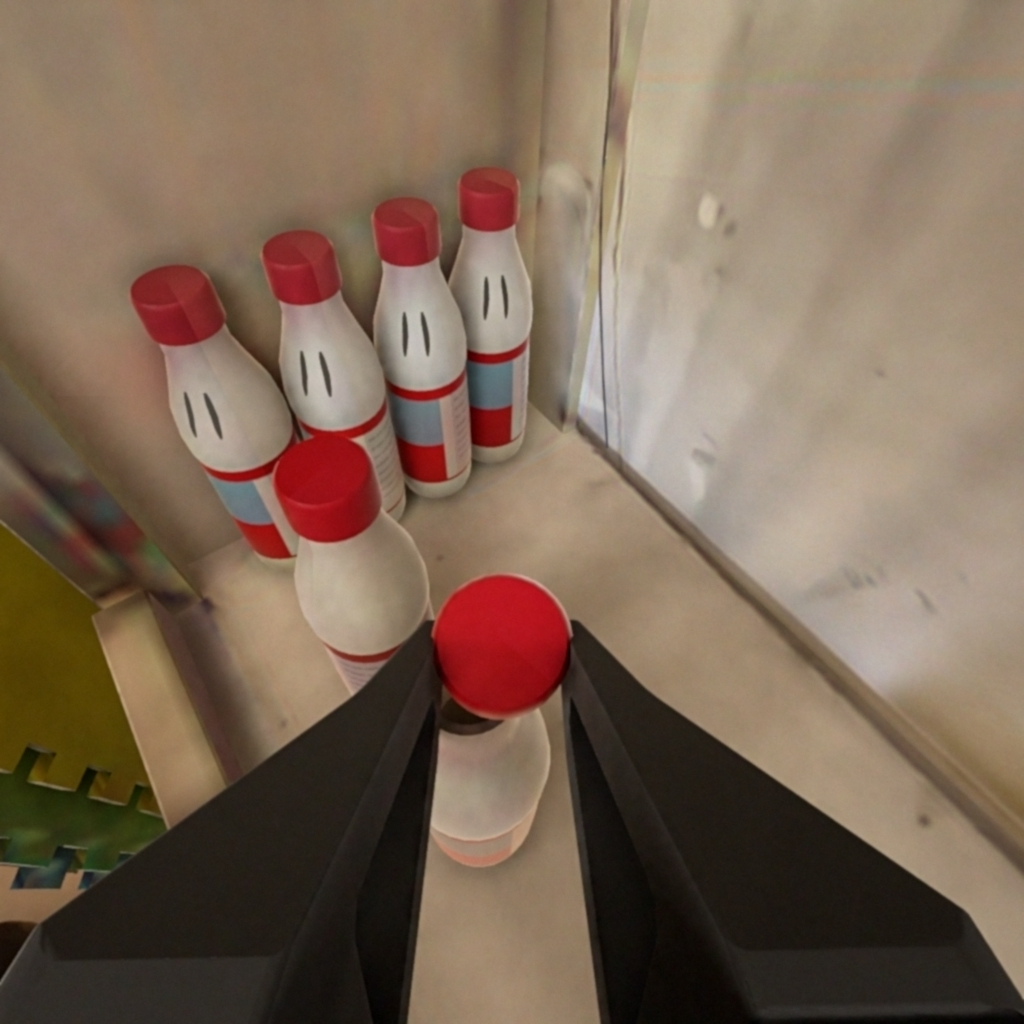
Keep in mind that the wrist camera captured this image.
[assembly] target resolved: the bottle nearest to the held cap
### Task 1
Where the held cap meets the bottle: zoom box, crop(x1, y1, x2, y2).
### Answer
crop(350, 520, 680, 850)
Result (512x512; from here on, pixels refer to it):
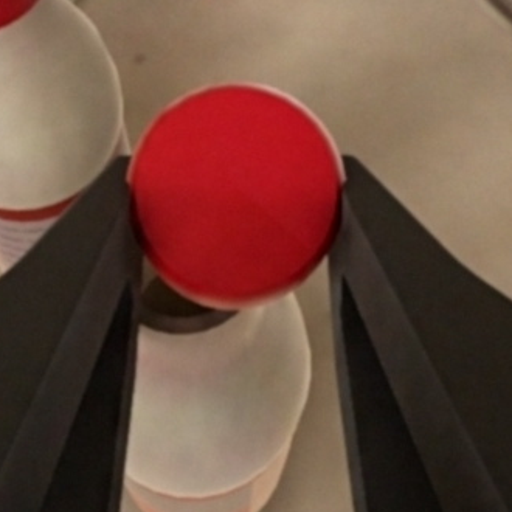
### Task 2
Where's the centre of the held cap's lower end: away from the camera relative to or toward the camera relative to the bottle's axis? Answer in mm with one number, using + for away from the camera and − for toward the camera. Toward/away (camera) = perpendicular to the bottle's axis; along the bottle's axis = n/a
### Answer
3.6
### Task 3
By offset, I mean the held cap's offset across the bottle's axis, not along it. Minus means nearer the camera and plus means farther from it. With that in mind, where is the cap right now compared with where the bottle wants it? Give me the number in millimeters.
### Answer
+3.6 mm
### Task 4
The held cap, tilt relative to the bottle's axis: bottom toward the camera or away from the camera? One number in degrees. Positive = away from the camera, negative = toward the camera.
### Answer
15.1
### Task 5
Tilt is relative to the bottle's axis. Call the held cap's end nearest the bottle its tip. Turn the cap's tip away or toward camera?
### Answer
toward
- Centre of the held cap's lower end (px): (235, 203)
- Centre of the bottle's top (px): (184, 248)
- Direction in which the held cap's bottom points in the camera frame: [-0.02, 0.35, 0.94]
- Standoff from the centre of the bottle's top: 5.2 mm
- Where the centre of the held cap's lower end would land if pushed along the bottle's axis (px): (235, 219)
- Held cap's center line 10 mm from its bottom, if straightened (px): (236, 169)
